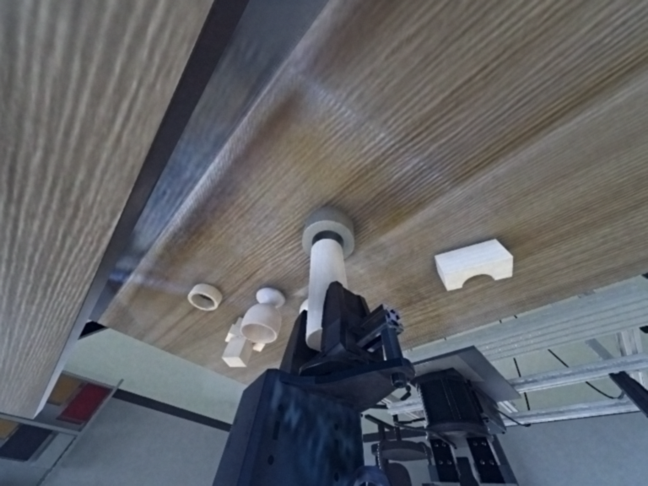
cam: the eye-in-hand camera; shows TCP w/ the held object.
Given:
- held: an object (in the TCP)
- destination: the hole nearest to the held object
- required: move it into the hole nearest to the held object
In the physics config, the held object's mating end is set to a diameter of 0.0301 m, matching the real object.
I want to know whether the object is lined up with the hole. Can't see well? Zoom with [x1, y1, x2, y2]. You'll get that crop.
[270, 210, 370, 310]
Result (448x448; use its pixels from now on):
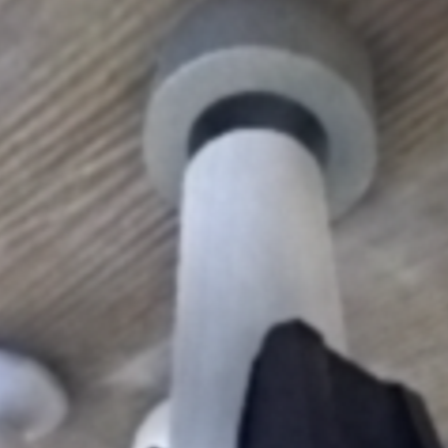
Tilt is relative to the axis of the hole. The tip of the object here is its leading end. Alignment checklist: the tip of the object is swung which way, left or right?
left
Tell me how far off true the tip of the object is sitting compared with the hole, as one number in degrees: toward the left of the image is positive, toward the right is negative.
5°
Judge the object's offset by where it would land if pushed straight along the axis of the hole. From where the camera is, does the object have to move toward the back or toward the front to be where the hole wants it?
front
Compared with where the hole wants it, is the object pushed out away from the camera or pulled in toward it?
Pushed out
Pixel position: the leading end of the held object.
[252, 186]
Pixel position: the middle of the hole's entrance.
[258, 152]
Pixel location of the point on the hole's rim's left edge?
[186, 145]
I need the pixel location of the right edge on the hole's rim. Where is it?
[329, 158]
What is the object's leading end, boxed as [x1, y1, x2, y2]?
[184, 128, 321, 240]
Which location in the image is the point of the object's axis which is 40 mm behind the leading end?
[258, 318]
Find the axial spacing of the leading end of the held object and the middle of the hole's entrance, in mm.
8.2 mm
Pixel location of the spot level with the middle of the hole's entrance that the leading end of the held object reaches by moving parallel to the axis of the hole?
[255, 164]
